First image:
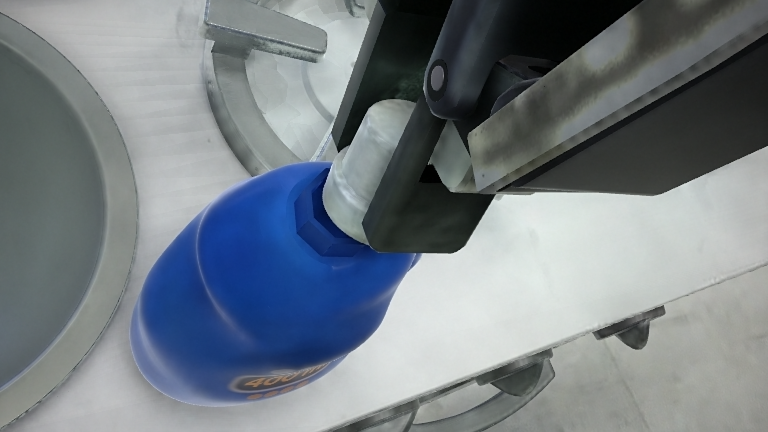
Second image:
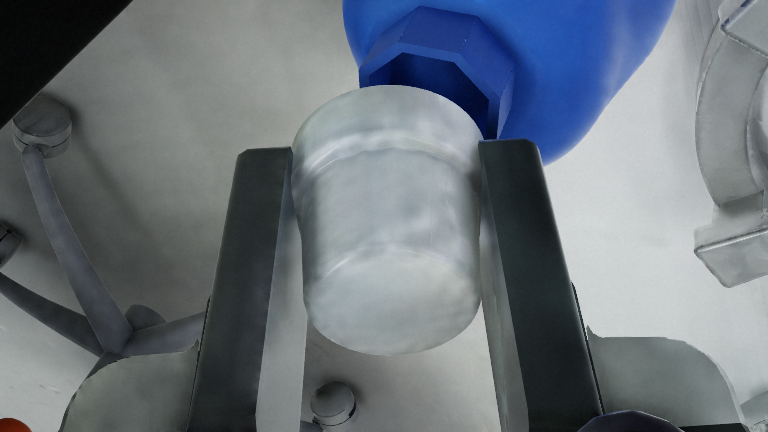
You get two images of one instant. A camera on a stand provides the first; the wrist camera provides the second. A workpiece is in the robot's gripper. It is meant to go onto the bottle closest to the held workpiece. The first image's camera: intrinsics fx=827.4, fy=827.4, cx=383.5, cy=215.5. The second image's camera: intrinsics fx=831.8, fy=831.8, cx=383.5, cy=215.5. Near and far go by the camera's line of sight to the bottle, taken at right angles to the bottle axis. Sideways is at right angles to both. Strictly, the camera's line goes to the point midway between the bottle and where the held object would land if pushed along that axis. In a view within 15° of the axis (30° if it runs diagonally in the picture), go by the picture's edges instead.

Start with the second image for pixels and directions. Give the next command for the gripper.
Tilt the workpiece's tail end 20° left and 8° away from the camera, pivoting on its leading end. Move the workpiece 1.2 mm right and 5.4 mm towards the camera. Then slide it straight on.
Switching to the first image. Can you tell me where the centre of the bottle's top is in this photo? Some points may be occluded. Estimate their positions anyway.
(345, 206)
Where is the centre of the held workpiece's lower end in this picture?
(376, 208)
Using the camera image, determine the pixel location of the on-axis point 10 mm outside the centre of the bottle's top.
(361, 188)
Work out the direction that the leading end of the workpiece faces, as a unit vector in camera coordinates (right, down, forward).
[-0.31, 0.70, 0.65]
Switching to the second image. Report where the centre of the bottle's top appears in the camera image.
(426, 107)
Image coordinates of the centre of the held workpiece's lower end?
(388, 160)
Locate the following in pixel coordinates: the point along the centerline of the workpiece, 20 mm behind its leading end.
(393, 283)
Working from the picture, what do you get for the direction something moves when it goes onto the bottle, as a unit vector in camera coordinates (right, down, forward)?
[0.35, -0.69, 0.63]
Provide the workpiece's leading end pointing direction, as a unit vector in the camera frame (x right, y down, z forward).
[-0.02, -0.73, 0.69]
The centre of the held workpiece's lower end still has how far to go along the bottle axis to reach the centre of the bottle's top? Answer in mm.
6.3 mm
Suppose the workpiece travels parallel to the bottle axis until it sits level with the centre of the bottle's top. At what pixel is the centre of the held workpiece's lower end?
(404, 130)
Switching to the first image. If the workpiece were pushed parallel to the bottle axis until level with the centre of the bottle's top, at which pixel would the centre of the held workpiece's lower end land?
(365, 219)
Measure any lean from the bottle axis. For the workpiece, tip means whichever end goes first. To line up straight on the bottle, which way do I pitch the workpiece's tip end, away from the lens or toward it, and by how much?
Away from the lens, 16°
